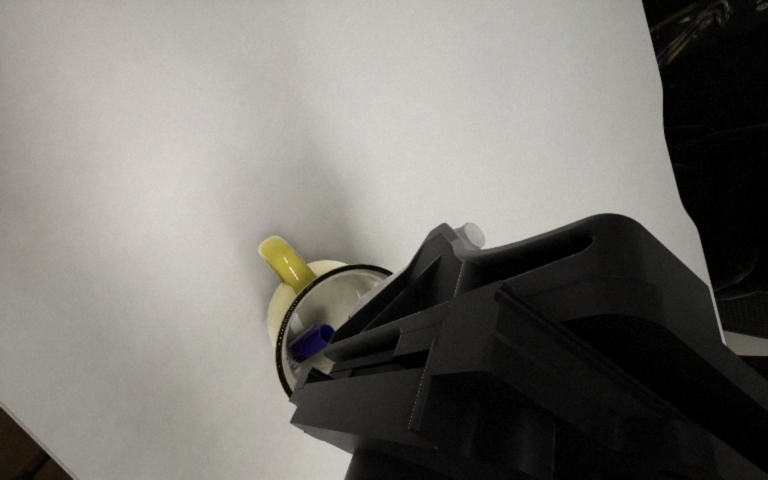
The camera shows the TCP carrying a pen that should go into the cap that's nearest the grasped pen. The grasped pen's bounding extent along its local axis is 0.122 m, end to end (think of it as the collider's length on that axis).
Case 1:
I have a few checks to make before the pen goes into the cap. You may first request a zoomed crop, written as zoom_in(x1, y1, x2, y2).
zoom_in(280, 290, 380, 390)
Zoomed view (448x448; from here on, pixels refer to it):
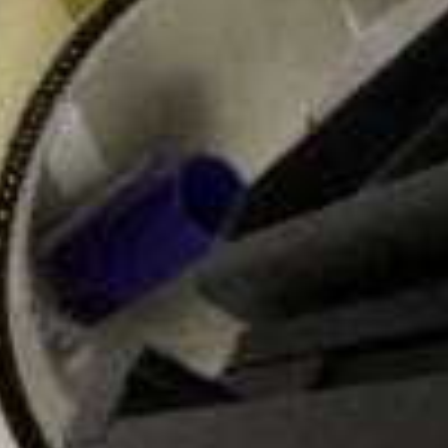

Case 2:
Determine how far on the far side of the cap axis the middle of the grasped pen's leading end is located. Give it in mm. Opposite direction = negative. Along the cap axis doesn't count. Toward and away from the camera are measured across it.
3

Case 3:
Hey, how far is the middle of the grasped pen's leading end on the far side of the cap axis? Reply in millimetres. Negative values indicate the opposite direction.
3

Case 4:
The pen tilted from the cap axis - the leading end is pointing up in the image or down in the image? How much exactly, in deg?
Unclear from this view: probably between 28° up and 5° down. I'd look again from closer, or from another side.

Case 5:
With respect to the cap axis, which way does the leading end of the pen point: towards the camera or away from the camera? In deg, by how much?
Hard to tell from this view: probably between 4° towards and 29° away. I'd look again from closer, or from another side.

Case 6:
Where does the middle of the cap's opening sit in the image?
(213, 197)

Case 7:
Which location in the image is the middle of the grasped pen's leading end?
(310, 131)

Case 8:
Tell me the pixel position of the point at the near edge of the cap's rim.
(187, 215)

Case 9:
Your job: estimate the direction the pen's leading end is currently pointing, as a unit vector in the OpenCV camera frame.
[-0.53, 0.48, 0.70]

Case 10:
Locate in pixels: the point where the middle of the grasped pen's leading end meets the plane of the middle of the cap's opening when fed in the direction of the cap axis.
(224, 190)
